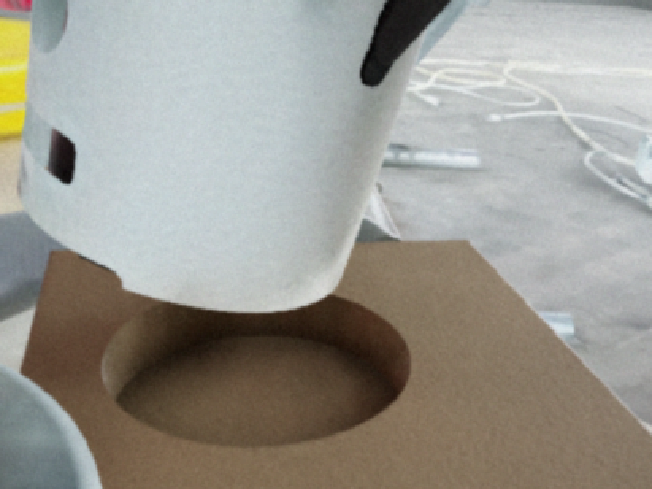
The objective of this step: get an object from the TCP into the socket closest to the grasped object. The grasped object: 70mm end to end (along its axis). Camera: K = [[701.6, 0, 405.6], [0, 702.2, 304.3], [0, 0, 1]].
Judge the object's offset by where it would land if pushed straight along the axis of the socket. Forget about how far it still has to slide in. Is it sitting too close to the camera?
No
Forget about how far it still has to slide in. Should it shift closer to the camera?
Yes
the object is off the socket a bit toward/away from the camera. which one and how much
away, 6.6 mm
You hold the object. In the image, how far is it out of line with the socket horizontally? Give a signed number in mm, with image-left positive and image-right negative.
+12.6 mm
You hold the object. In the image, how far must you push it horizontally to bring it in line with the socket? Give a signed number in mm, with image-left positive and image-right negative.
-12.6 mm
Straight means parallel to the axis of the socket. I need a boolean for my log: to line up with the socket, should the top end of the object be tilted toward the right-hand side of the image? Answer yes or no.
no
